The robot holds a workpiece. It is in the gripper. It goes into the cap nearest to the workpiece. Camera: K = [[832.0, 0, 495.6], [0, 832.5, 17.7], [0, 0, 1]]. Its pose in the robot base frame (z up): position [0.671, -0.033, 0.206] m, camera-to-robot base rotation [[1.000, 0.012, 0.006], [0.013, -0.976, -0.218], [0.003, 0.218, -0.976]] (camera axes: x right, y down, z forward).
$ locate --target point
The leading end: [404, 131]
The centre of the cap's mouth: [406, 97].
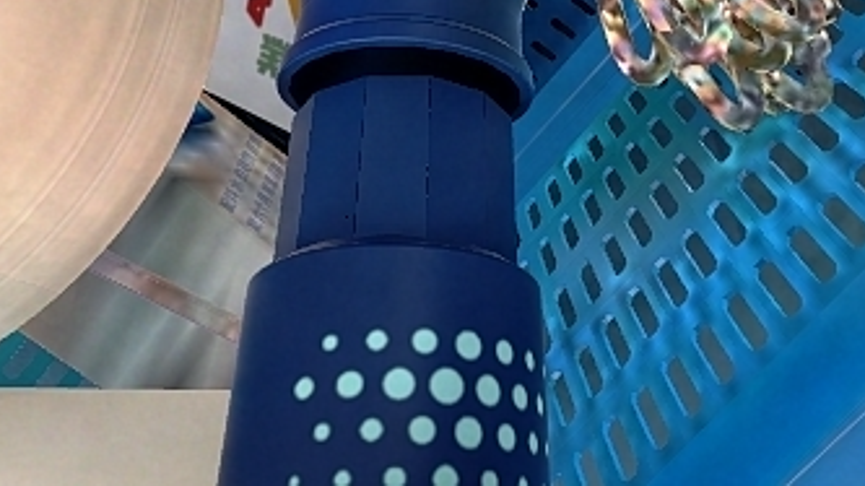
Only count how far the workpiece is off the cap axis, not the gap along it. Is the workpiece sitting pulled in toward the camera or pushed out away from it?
Pushed out away from the camera, 5 mm.
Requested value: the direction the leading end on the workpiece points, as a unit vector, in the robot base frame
[-0.03, 0.67, -0.75]
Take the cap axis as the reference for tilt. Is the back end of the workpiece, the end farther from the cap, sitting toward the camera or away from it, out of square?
Toward the camera
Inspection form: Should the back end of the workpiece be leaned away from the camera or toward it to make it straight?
The back end should be leaned 7° away from the camera.
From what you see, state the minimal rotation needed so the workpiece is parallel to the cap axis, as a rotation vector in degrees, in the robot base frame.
[7, -1, -1]
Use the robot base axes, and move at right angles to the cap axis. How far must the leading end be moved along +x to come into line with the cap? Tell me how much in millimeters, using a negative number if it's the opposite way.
0
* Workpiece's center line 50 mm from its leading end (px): [390, 418]
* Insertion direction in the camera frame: [0.01, -0.88, 0.48]
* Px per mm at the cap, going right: 5.4
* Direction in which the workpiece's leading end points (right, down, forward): [-0.02, -0.81, 0.58]
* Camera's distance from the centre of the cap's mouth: 15.8 cm
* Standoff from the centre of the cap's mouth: 5 mm
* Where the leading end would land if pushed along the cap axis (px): [406, 108]
